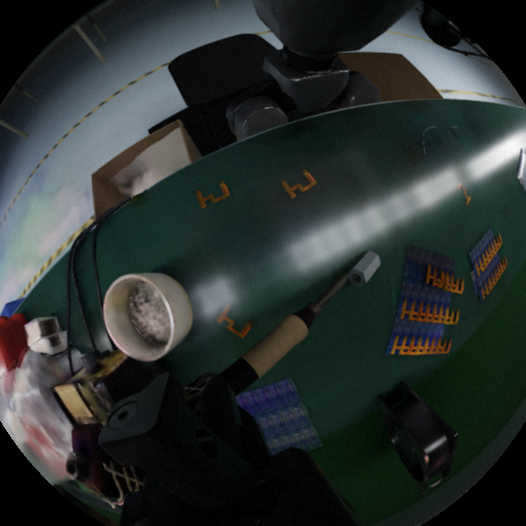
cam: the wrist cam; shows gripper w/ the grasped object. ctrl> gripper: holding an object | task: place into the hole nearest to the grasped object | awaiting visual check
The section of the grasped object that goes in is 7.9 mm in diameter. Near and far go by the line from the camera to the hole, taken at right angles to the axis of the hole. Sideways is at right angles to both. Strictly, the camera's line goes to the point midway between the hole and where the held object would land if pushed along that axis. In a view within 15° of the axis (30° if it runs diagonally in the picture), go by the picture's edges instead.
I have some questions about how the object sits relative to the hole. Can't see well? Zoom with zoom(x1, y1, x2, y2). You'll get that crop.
zoom(300, 240, 400, 340)
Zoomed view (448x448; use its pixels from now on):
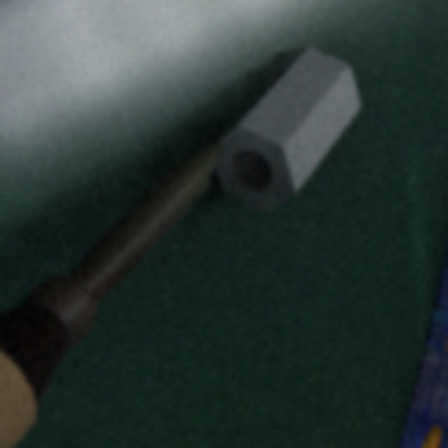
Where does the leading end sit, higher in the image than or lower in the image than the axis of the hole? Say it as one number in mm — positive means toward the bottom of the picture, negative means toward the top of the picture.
-9
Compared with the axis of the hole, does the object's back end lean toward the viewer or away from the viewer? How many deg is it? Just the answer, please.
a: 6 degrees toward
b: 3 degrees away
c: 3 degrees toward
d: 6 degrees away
c
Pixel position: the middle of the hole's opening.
(252, 170)
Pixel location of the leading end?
(219, 144)
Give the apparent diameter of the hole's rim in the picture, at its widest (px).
46
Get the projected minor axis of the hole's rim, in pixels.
34
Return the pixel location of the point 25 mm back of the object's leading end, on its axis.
(161, 207)
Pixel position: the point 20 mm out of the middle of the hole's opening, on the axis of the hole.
(205, 223)
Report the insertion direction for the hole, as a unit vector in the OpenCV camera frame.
[0.73, -0.46, 0.51]
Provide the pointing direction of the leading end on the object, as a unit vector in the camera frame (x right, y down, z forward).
[0.71, -0.44, 0.56]
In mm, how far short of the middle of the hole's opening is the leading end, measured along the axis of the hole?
1 mm
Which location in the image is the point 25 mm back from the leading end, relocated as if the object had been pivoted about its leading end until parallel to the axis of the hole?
(156, 210)
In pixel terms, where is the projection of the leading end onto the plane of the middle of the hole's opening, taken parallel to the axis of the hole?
(222, 141)
